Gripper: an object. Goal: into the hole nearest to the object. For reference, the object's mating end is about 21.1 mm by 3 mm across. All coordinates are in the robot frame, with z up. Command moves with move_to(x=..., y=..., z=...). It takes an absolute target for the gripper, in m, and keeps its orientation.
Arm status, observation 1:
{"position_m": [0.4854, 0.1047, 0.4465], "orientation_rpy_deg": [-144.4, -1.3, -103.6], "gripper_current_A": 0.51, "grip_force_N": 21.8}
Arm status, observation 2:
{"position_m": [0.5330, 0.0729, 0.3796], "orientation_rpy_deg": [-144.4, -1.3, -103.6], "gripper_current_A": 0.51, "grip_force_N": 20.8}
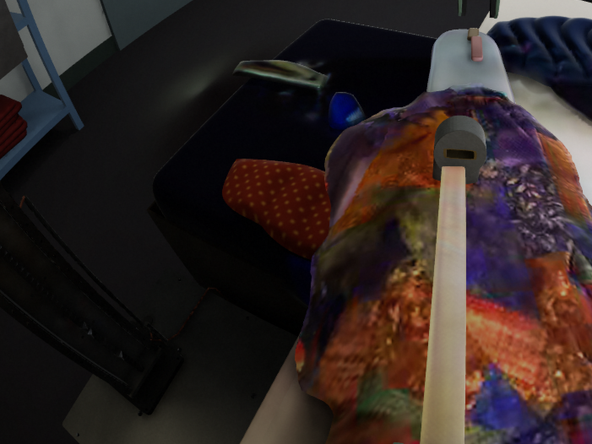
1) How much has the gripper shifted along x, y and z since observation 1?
[0.0476, -0.0318, -0.0669]

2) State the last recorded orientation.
[-144.4, -1.3, -103.6]
